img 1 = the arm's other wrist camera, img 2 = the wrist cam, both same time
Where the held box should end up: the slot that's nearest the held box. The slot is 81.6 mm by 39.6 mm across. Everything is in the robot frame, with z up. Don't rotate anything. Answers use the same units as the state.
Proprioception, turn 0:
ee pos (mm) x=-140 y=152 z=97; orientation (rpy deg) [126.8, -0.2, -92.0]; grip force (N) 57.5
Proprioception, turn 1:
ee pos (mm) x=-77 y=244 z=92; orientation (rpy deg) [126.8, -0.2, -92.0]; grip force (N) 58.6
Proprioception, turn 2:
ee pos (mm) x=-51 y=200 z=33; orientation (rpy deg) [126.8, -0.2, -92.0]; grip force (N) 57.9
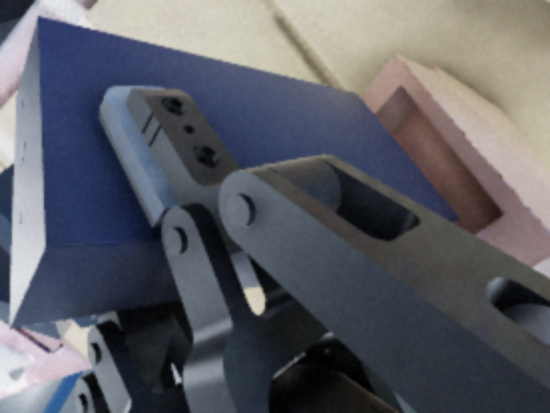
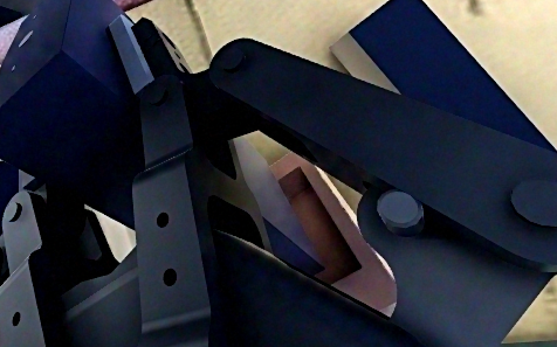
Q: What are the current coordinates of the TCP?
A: x=-51 y=200 z=33

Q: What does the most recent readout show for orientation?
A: [126.8, -0.2, -92.0]

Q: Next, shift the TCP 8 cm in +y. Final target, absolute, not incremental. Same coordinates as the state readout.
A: x=-51 y=280 z=33
